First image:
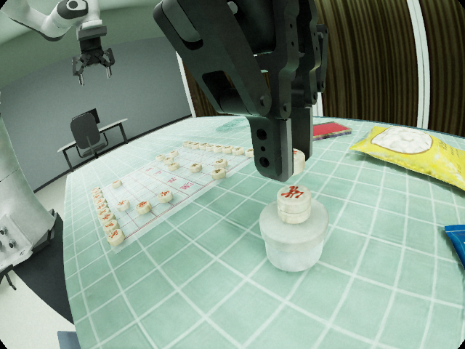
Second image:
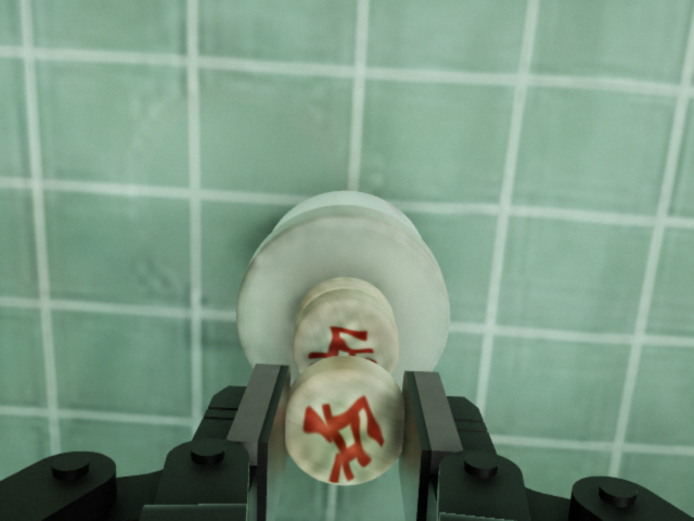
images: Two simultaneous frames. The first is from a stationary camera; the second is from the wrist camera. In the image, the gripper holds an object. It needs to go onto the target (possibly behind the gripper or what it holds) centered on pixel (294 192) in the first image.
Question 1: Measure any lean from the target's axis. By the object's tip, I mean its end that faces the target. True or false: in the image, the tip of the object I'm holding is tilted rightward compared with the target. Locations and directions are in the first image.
False
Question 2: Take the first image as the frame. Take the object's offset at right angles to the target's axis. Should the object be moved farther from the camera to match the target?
No
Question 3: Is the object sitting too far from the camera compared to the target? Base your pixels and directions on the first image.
Yes
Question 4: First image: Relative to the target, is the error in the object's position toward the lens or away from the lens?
Away from the lens
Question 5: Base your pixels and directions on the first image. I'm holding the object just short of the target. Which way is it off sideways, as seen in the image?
Left.
